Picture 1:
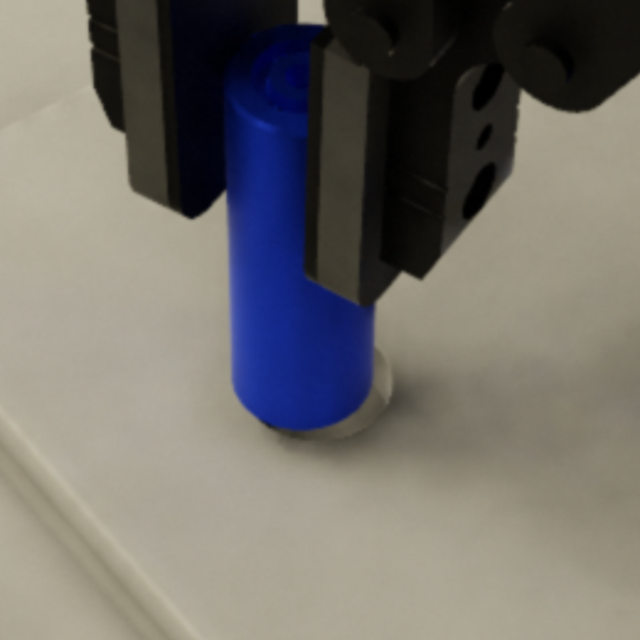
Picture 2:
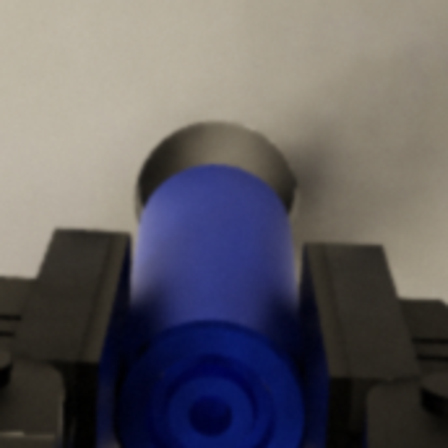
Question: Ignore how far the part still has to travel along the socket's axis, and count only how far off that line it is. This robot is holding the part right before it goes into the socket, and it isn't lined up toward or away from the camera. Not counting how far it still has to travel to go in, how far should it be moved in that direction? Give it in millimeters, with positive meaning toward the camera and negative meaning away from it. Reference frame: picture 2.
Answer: +3.0 mm
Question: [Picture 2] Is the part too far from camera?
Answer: Yes
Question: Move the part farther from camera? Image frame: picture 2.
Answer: No
